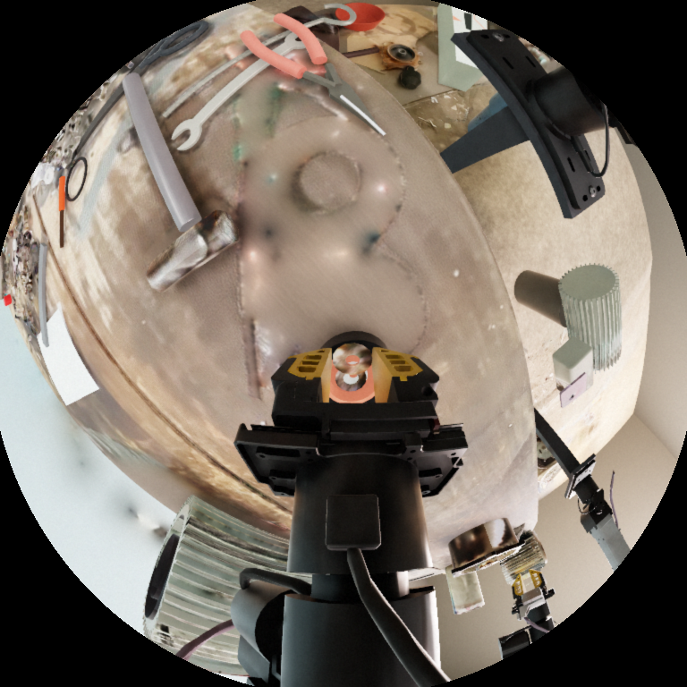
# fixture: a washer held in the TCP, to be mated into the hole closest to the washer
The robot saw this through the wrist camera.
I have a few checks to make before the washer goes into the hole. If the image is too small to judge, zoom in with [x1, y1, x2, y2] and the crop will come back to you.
[270, 270, 430, 430]
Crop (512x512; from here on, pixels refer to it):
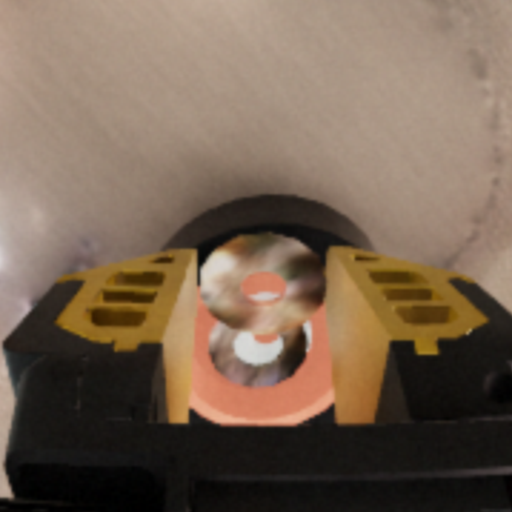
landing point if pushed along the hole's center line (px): (262, 274)
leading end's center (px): (263, 283)
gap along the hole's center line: 4 mm
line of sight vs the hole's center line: 33 degrees
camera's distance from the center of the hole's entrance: 20.0 cm

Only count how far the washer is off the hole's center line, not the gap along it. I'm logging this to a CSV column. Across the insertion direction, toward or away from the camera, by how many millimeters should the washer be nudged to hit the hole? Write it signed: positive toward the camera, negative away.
-22

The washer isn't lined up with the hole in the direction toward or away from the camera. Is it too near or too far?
Too near
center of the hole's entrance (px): (265, 351)

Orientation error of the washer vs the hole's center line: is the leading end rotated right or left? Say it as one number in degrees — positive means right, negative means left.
2
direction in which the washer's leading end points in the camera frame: [0.00, -0.60, 0.80]

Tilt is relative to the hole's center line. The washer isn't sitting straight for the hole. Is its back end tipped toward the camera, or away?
Away

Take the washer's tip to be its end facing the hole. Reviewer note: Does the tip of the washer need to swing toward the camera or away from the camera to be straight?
The tip needs to swing 12° away from the camera.
